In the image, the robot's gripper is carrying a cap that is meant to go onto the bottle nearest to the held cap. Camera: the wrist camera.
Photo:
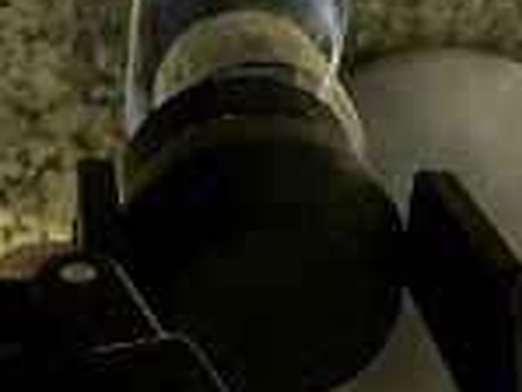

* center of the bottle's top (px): (260, 162)
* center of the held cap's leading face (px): (237, 176)
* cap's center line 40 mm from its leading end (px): (268, 312)
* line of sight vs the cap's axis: 35°
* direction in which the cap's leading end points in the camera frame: [-0.01, -0.49, 0.87]
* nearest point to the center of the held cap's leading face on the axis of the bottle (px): (263, 173)
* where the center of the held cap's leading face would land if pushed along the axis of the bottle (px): (234, 165)
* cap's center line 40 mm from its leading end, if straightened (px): (259, 280)

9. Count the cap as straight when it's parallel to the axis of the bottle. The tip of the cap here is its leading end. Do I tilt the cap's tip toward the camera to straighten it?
No.

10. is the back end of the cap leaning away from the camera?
yes
